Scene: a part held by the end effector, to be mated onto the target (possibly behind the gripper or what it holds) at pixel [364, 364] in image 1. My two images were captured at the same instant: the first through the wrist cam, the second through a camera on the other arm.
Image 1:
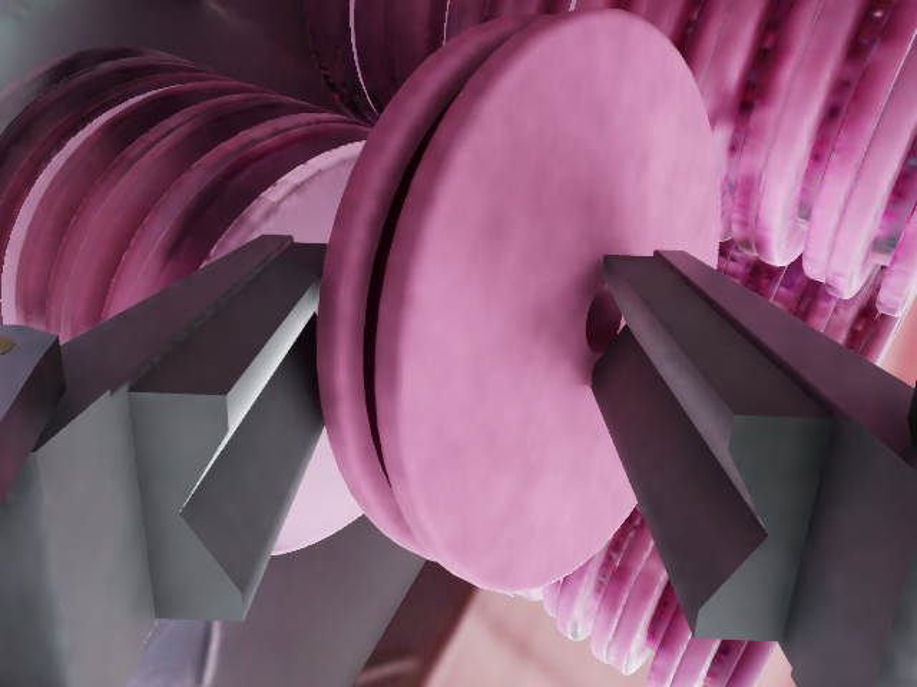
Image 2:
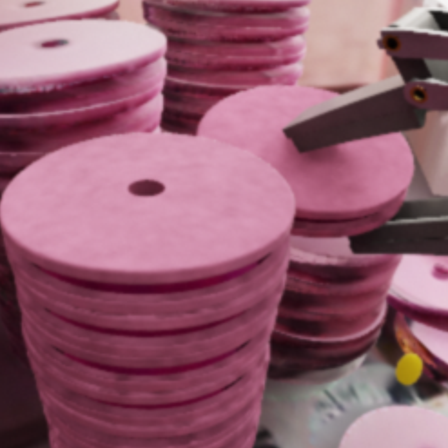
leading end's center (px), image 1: (522, 302)
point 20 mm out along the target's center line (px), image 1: (441, 407)
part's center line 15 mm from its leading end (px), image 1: (600, 318)
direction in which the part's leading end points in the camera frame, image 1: [-0.75, -0.20, 0.62]
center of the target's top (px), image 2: (320, 205)
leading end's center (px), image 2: (302, 167)
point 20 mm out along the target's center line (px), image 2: (327, 170)
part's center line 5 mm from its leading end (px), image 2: (304, 158)
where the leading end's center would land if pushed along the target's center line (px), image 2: (292, 223)
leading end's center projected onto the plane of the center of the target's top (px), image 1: (389, 242)
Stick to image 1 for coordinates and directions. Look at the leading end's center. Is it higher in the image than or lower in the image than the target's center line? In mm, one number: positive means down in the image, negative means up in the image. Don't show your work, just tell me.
-23.3
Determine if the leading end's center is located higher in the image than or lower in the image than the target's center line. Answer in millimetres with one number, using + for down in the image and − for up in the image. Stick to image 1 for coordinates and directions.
-23.3
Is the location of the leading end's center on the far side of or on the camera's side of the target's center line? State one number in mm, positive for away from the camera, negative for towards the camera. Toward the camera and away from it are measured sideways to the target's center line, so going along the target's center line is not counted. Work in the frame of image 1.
-11.0
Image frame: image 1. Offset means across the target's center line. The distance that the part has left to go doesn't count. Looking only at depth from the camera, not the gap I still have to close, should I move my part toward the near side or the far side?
Toward the far side.
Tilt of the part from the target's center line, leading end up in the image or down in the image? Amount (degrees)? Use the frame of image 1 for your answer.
down, 9 degrees
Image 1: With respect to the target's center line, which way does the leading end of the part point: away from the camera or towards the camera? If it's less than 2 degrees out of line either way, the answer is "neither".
away
